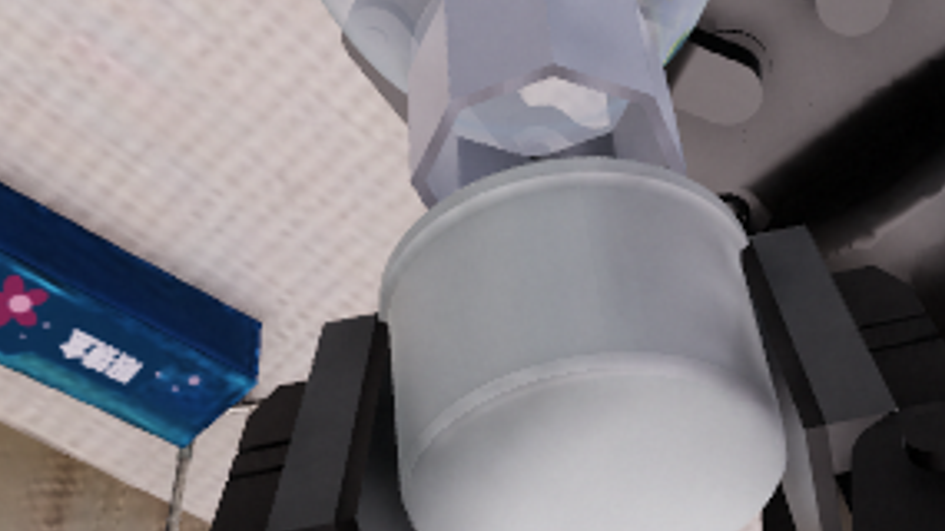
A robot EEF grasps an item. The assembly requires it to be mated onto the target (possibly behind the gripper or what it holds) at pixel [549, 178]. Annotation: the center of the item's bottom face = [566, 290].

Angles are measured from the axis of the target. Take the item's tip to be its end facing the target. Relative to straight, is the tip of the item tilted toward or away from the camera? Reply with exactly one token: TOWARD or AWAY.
TOWARD
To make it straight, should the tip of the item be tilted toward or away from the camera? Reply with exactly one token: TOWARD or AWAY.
AWAY
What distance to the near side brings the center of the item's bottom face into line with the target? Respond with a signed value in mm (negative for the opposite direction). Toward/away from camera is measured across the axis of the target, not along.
0.5
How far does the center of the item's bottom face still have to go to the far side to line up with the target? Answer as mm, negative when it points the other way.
-0.5
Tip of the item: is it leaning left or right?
Left.
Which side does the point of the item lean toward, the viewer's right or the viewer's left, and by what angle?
The viewer's left, 2°
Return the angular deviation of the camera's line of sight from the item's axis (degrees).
50
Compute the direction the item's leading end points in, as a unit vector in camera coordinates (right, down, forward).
[-0.12, -0.73, 0.67]
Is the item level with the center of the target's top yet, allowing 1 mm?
no
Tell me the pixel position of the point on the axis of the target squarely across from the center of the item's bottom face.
[562, 286]
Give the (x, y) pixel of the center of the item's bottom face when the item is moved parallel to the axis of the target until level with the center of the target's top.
[553, 181]
